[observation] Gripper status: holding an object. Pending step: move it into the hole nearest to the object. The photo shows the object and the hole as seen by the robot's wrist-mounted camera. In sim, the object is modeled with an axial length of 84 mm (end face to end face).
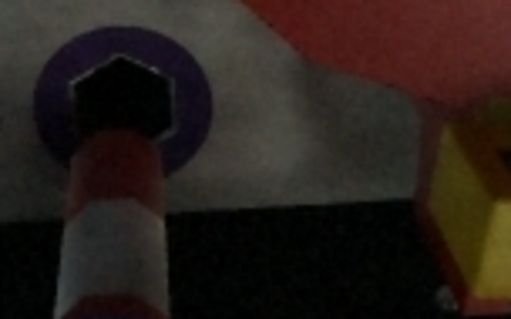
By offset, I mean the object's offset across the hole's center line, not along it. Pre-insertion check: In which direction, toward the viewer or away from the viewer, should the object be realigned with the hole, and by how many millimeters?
Toward the viewer, 5.7 mm
